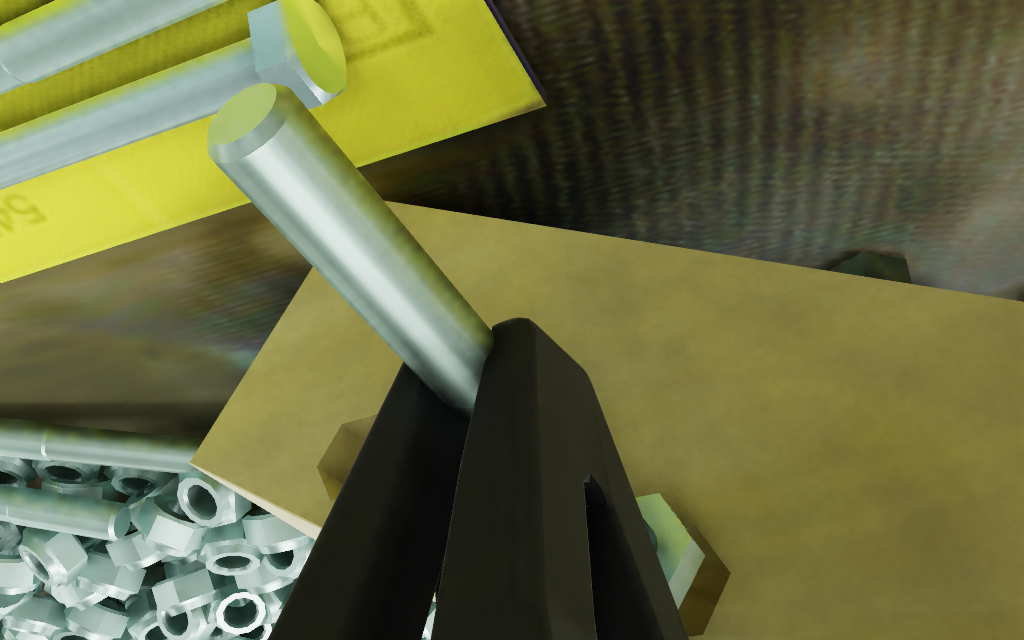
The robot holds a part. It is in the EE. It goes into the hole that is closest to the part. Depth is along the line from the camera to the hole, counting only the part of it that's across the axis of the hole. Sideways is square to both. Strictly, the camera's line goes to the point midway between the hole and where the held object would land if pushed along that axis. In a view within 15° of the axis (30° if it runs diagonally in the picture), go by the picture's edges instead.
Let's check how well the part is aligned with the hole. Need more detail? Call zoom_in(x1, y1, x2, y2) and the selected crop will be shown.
zoom_in(370, 200, 810, 640)
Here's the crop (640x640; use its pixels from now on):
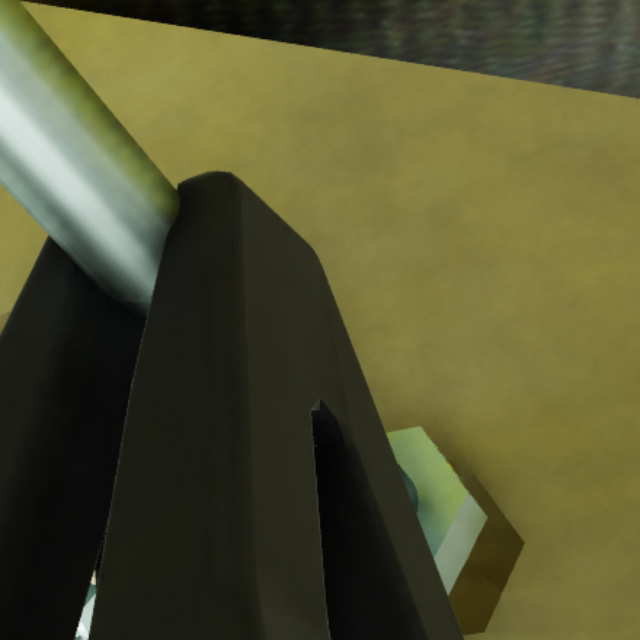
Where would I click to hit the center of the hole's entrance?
(434, 558)
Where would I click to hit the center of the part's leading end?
(402, 536)
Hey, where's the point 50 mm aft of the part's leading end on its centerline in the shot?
(81, 175)
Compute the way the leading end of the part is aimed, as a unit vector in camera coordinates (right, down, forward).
[0.46, 0.58, 0.67]
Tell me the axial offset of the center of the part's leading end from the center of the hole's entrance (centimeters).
0.55 cm
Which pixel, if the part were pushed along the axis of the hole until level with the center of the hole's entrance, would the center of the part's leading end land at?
(430, 561)
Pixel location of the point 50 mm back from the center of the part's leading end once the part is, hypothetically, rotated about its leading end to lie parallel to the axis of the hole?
(41, 227)
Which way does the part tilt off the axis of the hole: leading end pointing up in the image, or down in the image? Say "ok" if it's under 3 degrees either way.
Down
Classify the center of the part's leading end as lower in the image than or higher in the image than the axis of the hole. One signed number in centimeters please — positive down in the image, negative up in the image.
+0.04
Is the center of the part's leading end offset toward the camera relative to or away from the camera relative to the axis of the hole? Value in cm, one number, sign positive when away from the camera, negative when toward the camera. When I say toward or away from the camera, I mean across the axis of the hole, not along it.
+0.02
